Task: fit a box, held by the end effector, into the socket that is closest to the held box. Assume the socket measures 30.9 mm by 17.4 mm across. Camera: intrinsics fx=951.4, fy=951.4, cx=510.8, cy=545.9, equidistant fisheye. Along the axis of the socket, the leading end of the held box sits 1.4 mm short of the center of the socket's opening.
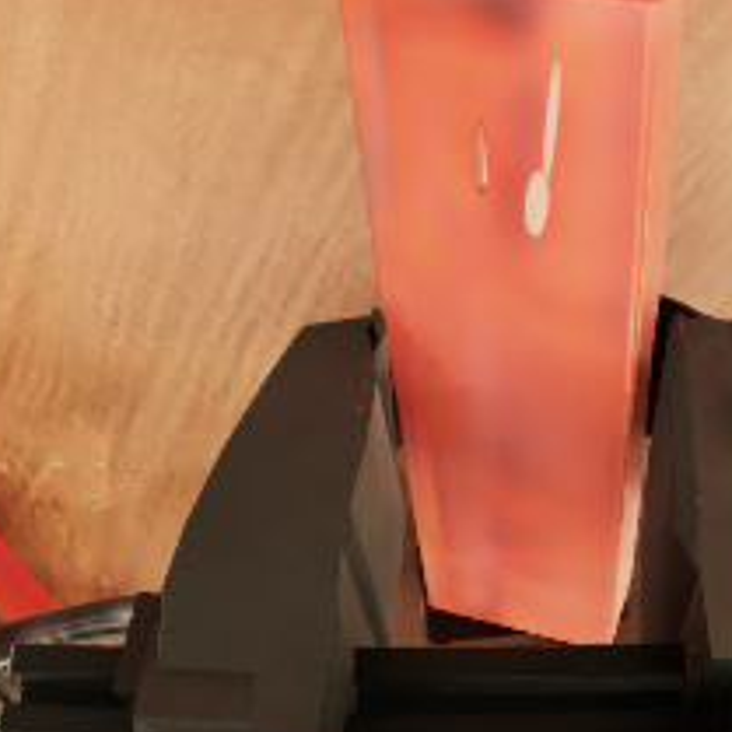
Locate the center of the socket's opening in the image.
x=520, y=582
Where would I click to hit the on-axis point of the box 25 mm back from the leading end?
x=532, y=484
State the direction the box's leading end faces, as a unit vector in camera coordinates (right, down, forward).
[0.01, 0.61, 0.80]
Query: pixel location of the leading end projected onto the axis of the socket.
x=520, y=577
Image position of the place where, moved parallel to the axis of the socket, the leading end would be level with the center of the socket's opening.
x=530, y=597
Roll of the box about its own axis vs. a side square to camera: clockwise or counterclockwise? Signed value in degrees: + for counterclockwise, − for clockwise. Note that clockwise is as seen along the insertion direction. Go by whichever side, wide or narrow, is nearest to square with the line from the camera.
-16
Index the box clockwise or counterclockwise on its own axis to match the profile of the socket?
Counterclockwise
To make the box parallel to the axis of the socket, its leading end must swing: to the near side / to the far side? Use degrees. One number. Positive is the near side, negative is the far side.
-7
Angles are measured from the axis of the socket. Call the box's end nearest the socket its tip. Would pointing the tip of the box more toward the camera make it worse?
Yes
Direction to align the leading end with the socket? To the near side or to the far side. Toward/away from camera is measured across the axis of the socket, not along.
Far side
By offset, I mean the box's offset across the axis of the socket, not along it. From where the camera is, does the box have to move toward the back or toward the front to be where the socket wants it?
back
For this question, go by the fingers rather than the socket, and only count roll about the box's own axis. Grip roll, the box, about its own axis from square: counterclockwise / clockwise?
Clockwise
